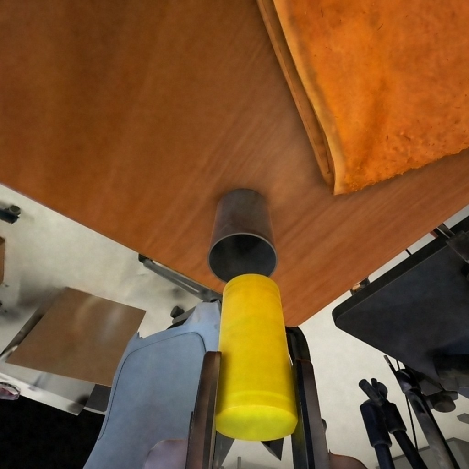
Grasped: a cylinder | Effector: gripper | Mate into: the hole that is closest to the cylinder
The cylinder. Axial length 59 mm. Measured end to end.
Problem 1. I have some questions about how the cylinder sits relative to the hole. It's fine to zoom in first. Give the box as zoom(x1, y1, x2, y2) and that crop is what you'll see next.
zoom(70, 179, 360, 469)
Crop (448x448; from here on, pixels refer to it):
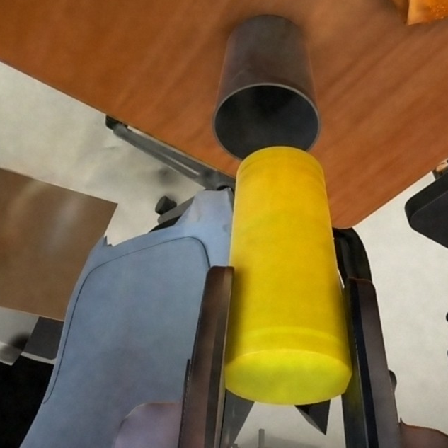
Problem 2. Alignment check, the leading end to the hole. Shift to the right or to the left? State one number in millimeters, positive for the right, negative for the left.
-5
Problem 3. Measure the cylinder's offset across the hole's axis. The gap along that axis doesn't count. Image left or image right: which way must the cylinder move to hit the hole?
Image left
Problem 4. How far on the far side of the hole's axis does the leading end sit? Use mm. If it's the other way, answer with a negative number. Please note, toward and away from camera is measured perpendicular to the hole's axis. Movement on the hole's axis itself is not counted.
-2
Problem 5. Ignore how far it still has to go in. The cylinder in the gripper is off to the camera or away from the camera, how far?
To the camera, 2 mm.
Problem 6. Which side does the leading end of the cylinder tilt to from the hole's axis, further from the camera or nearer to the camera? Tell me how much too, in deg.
0°
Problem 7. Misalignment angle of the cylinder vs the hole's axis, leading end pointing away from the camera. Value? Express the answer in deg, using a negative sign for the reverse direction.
0
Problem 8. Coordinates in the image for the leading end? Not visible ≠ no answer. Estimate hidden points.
(279, 177)
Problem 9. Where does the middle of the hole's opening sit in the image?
(266, 127)
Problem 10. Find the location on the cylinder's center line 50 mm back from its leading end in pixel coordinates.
(284, 335)
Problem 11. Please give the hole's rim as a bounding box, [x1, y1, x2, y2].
[215, 85, 318, 164]
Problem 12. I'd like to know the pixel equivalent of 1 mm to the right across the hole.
2.5
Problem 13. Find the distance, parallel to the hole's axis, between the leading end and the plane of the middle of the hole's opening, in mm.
28 mm
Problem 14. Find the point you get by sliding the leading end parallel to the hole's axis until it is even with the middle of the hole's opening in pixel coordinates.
(278, 123)
